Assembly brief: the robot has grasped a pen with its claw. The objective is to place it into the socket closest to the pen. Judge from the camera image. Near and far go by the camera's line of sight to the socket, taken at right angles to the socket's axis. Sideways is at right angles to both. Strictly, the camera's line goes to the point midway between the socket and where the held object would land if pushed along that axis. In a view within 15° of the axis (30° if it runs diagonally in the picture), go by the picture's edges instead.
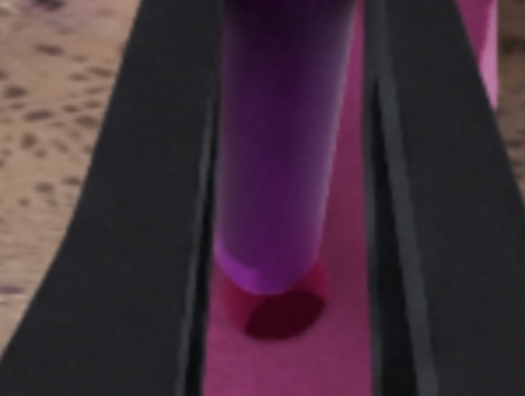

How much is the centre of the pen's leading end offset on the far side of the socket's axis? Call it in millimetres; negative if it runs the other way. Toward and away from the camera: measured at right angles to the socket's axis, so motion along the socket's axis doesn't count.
-0.2

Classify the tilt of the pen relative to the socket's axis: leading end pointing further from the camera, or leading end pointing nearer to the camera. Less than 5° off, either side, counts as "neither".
neither

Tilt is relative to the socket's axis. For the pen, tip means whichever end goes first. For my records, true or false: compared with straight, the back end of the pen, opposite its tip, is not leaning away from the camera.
True

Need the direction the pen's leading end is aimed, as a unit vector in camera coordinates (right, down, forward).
[-0.10, 0.56, 0.82]

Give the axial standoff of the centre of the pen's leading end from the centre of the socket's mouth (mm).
11.4

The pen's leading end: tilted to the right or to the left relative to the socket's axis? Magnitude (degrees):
9.4° left

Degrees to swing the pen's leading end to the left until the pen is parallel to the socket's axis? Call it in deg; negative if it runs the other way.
-9.4

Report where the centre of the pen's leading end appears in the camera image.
(265, 254)

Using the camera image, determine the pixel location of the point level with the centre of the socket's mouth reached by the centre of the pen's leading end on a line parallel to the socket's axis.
(277, 288)

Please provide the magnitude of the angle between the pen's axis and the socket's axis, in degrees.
10.1
